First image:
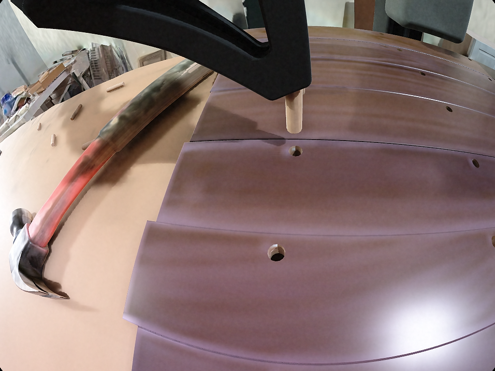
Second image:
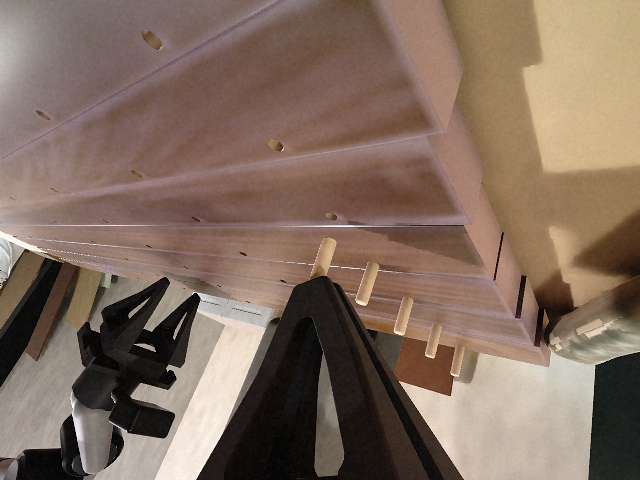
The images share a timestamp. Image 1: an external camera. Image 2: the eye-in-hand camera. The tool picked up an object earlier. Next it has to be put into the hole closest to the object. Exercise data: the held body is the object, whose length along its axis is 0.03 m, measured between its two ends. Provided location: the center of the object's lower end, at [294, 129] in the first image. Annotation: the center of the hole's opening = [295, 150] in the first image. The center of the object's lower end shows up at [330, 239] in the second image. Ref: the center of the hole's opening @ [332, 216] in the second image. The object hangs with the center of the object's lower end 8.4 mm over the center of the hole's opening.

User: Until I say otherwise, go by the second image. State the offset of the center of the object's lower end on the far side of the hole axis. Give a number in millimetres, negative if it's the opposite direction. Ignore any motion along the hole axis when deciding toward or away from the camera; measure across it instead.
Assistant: +2.0
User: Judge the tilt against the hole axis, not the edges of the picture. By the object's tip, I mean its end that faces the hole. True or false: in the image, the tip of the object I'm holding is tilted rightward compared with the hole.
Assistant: False
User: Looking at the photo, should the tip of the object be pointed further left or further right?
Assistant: It should be pointed further right.
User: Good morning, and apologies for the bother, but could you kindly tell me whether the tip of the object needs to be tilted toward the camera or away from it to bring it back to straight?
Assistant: Away
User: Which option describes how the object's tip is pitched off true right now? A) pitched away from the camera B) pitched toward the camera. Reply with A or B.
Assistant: B
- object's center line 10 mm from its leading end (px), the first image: [293, 107]
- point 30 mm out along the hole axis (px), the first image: [294, 84]
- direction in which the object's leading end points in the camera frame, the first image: [0.16, 0.57, 0.80]
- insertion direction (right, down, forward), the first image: [0.18, 0.52, 0.84]
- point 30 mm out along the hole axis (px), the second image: [304, 287]
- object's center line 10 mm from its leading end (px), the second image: [322, 263]
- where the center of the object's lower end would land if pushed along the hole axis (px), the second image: [337, 221]
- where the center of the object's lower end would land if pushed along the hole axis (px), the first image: [294, 144]
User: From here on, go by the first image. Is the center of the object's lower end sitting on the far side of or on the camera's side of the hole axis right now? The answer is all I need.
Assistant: far side
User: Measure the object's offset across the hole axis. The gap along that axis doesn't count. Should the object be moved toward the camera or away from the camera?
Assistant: toward the camera
